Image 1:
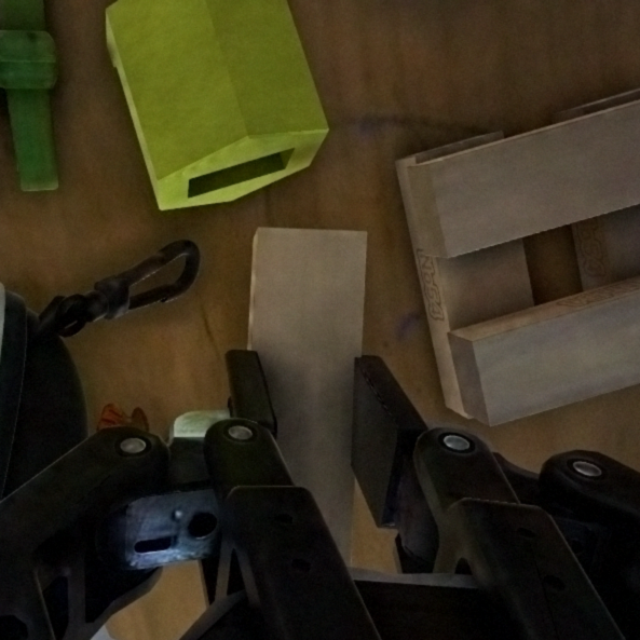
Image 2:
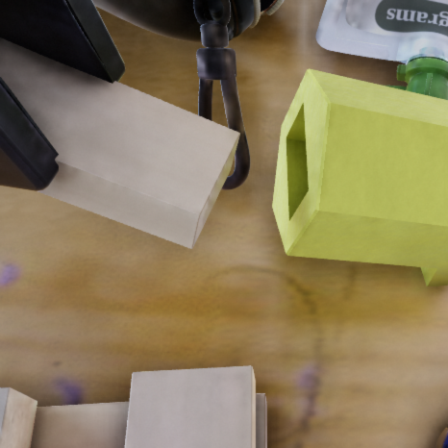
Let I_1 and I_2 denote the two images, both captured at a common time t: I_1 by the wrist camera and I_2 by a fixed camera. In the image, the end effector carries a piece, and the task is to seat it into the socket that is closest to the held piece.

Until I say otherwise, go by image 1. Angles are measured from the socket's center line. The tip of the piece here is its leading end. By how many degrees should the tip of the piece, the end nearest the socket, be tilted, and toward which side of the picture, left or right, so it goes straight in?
20° to the left
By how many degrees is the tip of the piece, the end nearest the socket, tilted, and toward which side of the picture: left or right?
20° to the right
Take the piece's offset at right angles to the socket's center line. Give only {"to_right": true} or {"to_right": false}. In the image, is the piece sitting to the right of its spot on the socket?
{"to_right": true}
